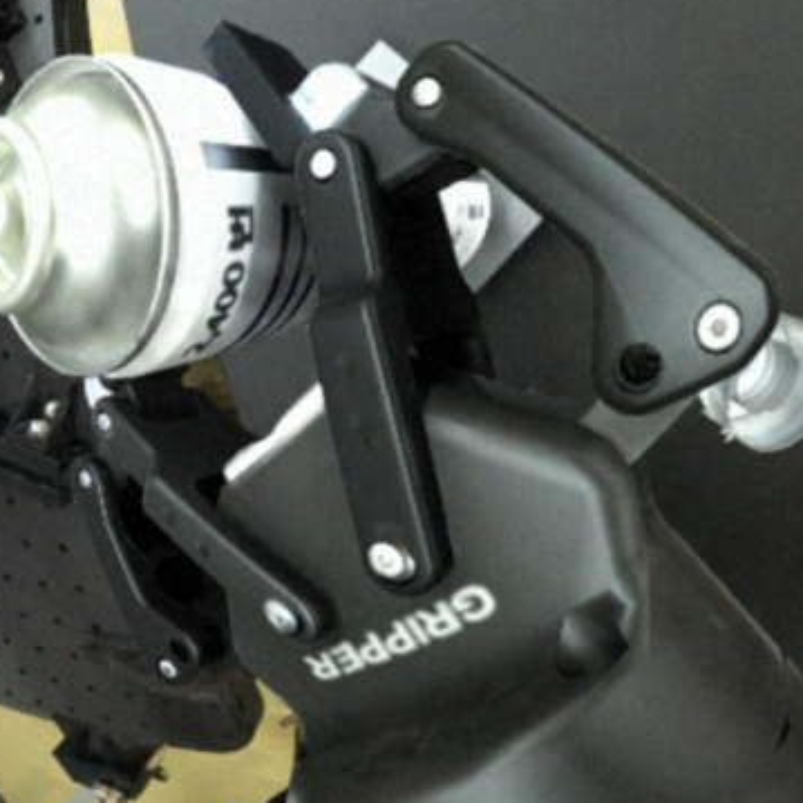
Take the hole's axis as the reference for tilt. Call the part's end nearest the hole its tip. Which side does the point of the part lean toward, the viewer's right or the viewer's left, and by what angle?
The viewer's right, 20°
